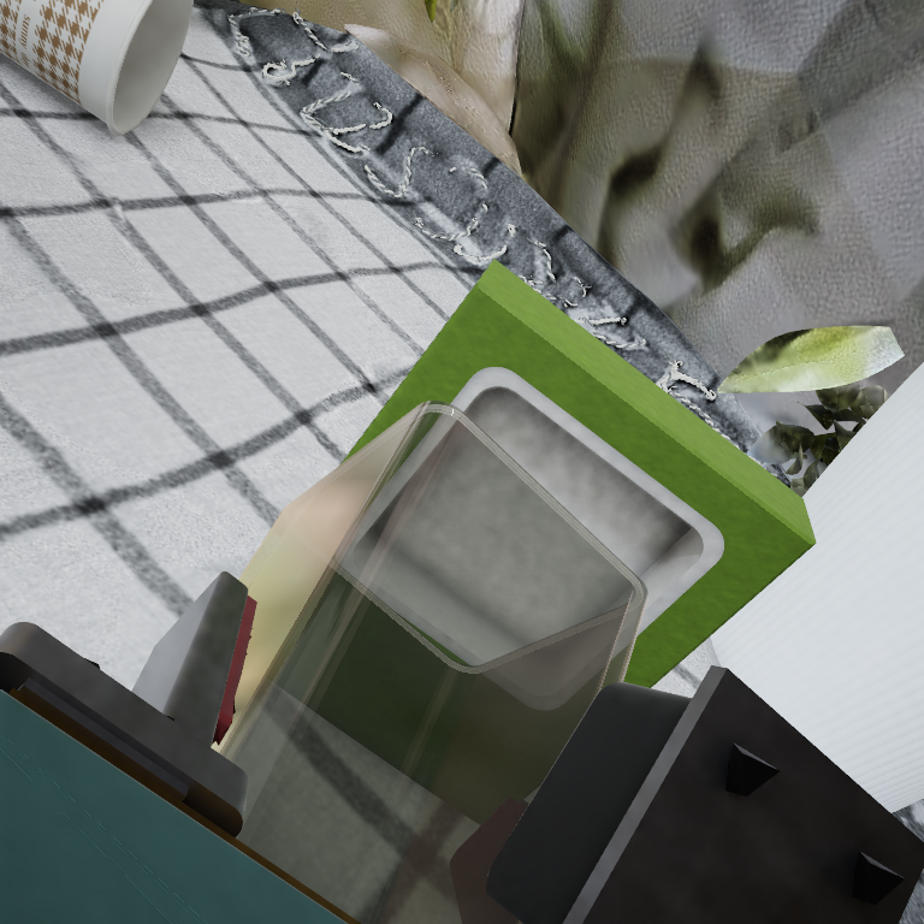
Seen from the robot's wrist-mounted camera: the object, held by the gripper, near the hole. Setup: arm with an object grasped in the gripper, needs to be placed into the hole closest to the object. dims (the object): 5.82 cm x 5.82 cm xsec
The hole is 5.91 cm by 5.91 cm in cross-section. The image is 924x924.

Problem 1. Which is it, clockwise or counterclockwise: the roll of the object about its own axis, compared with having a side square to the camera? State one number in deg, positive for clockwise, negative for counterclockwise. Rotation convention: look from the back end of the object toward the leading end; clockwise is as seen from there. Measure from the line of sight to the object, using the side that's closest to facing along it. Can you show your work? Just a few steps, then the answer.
Across its leading end, its midline runs from [347, 458] to [554, 641]
Square to the camera, that would run from [324, 491] to [588, 616]
So it's rolled about 25° clockwise
=> 25
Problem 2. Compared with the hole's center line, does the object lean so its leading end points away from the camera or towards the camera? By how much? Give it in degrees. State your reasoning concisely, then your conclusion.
Leading end at [455, 553]
50 mm back along its center line: [354, 769]
If it were straight, that would be at [391, 719]
The difference has a component of 71.8 px away from the camera
At about 4.74 px/mm, that's 71.8 / 4.74 = 15.1 mm
Its back end leans asin(15.1 / 50) = 18° that way, so its leading end points towards the camera
=> 18° towards
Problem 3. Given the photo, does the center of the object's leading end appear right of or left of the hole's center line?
Left
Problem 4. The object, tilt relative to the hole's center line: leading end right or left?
Right
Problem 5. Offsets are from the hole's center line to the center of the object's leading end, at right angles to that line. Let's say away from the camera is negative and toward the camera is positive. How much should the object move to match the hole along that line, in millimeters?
-7.1 mm
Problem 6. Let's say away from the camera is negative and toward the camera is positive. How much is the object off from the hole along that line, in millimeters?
+7.1 mm
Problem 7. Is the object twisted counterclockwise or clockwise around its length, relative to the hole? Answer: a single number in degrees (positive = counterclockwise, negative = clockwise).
-10
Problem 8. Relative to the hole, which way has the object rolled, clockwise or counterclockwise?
Clockwise
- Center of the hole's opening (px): [520, 552]
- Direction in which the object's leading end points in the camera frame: [0.32, -0.63, 0.70]
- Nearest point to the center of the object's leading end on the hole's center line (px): [507, 601]
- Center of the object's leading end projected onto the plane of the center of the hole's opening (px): [473, 508]
